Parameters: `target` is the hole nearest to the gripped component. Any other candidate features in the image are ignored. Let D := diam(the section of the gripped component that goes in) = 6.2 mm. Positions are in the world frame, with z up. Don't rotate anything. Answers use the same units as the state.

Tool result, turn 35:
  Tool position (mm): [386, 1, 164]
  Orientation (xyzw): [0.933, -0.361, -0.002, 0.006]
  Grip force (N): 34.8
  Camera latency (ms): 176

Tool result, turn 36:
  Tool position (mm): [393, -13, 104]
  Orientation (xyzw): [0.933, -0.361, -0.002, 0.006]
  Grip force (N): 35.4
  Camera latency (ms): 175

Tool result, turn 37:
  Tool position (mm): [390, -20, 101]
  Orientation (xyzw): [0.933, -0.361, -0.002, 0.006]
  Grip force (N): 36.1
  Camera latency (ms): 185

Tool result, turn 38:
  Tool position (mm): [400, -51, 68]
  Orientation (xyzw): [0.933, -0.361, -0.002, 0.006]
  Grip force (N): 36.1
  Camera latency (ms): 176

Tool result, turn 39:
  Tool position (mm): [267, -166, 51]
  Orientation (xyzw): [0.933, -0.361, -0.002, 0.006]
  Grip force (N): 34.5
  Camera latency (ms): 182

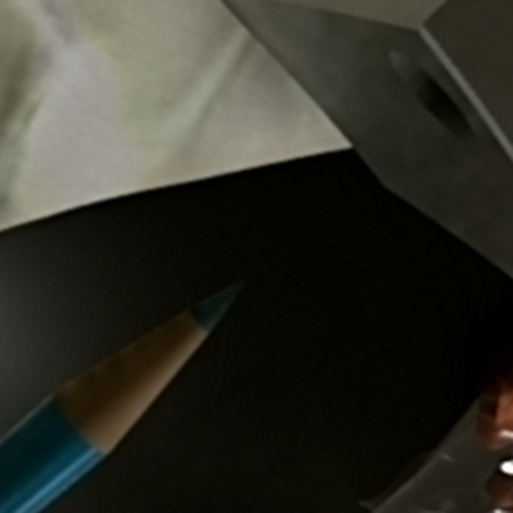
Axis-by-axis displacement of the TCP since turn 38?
[-133, -115, -17]
